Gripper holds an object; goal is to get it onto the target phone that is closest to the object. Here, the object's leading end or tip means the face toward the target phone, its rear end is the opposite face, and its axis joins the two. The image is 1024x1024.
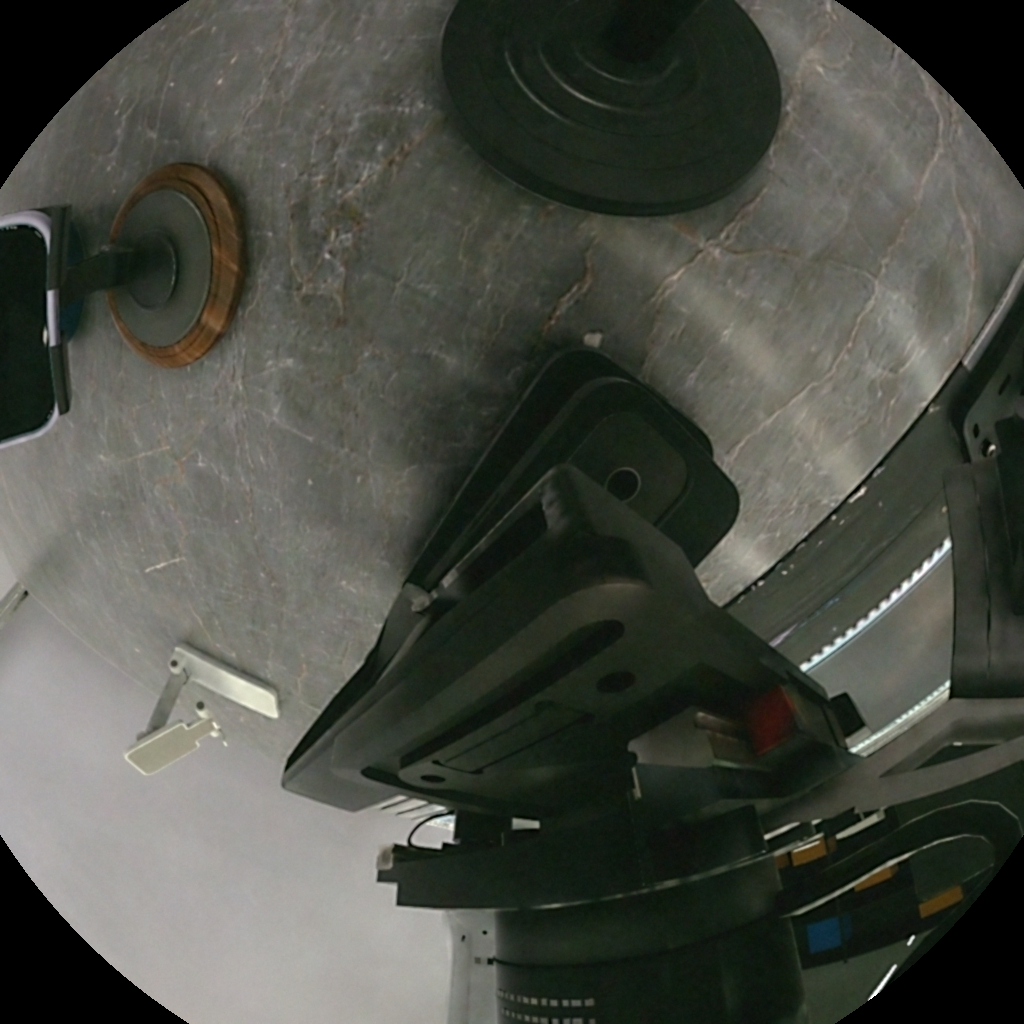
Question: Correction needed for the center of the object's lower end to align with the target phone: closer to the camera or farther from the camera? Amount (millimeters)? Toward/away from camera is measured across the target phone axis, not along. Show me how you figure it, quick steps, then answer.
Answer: Leading end at x=537, y=593, target phone at x=539, y=542
Gap along the axis ≈ 29.0 mm
Pushed straight on, it lands at x=538, y=543
Its miss has a component of 1.2 px farther from the camera
Scale that way ≈ 1.86 px/mm
Offset = 1.2 / 1.86 = 0.6 mm
=> 0.6 mm closer
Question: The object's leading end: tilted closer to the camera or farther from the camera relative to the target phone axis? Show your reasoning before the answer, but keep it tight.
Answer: Leading end at x=537, y=593
10 mm back along its center line: x=542, y=611
If it were straight, that would be at x=537, y=614
The difference has a component of 2.6 px closer to the camera
At about 1.89 px/mm, that's 2.6 / 1.89 = 1.4 mm
Its rear end leans asin(1.4 / 10) = 8° that way, so its leading end points farther from the camera
=> Farther
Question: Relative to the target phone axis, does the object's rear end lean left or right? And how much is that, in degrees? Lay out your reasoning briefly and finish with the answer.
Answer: Leading end at x=537, y=593
10 mm back along its center line: x=542, y=611
If it were straight, that would be at x=537, y=614
The difference has a component of 5.5 px right
At about 2.9 px/mm, that's 5.5 / 2.9 = 1.9 mm
Its rear end leans asin(1.9 / 10) = 11° that way, so its leading end points left
=> 11° right
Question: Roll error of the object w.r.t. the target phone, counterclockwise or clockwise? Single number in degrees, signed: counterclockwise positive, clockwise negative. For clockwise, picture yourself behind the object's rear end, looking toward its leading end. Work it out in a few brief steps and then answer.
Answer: Across its leading end, its midline runs from x=428, y=703 to x=681, y=432
Matched to the target phone, that would run from x=445, y=708 to x=664, y=417
So it's rolled about 7° clockwise
=> -7
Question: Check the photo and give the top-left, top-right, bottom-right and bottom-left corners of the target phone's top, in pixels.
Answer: x=573, y=340, x=726, y=456, x=517, y=656, x=394, y=603
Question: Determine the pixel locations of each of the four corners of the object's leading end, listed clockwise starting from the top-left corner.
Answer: x=602, y=356, x=737, y=493, x=495, y=726, x=352, y=671
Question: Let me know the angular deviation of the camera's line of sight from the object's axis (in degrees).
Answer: 40
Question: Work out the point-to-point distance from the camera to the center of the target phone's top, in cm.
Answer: 17.3 cm
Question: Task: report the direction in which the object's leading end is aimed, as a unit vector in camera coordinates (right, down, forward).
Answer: [-0.13, -0.45, 0.88]
